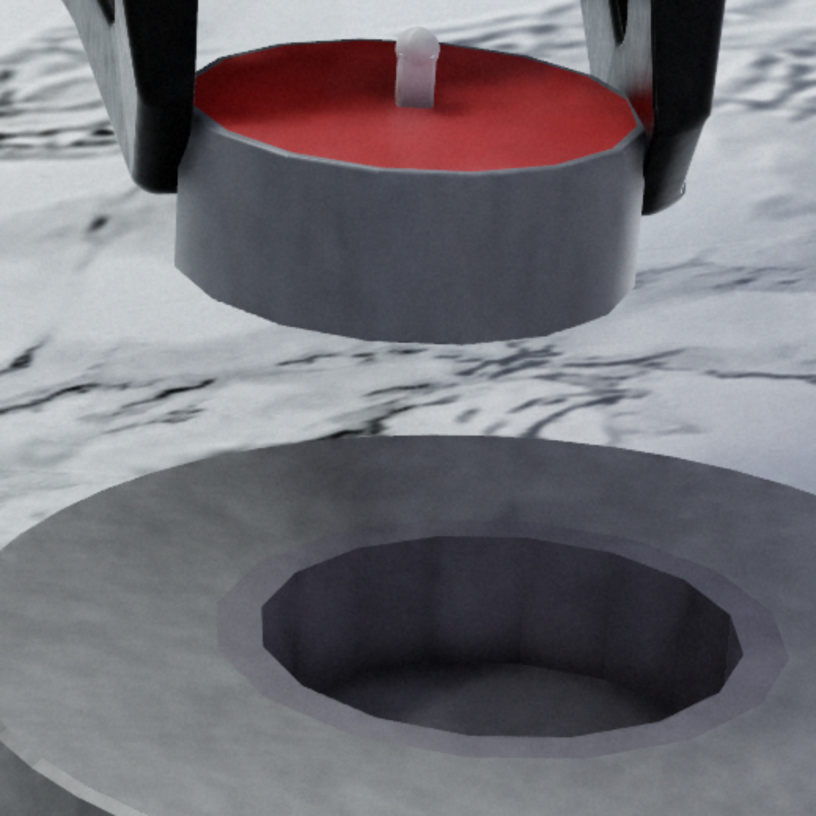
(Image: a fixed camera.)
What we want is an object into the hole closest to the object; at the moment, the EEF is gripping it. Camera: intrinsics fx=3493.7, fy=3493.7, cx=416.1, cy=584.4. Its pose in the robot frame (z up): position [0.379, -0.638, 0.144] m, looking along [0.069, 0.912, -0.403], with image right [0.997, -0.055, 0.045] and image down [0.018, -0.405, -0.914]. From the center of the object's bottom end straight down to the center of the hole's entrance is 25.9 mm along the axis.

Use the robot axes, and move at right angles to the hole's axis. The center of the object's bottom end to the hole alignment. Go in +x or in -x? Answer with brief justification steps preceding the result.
Move right ≈ 9.7 mm, along [1.00, -0.08, 0.00]
Move away from the camera ≈ -15.6 mm, along [0.08, 1.00, 0.00]
x: 9.7 × 1.0 + -15.6 × 0.08 = 8.5 mm
So: +x
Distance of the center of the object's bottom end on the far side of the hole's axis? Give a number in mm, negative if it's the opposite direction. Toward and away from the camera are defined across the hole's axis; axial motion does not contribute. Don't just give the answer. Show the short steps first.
Lower end at [402, 264], hole at [500, 630]
Gap along the axis ≈ 25.9 mm
Pushed straight in, it lands at [389, 550]
Its miss has a component of 74.6 px away from the camera
Scale that way ≈ 4.79 px/mm
Offset = 74.6 / 4.79 = 15.6 mm
So: 15.6
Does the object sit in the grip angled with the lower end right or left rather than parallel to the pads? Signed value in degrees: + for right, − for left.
0
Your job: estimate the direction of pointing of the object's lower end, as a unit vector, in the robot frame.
[-0.02, 0.01, -1.00]
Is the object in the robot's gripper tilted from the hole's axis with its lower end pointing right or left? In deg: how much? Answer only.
left, 1°
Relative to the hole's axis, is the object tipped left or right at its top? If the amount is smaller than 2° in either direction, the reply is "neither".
neither
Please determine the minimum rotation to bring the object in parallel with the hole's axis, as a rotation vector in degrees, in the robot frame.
[0, -1, 0]
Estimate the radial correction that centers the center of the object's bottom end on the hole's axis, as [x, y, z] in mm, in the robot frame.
[8.3, -16.3, 0.0]
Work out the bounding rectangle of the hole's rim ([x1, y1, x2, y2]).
[261, 536, 739, 737]
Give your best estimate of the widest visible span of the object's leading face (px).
462 px
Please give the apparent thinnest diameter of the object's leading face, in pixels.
150 px
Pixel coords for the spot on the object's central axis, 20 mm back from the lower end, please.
[418, 30]
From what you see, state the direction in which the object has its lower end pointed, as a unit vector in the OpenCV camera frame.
[-0.07, 0.91, 0.41]
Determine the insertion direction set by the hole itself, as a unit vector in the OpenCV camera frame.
[-0.04, 0.91, 0.40]
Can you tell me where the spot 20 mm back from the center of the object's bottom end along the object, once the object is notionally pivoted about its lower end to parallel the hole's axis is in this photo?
[413, 30]
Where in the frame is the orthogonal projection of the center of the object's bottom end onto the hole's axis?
[518, 333]
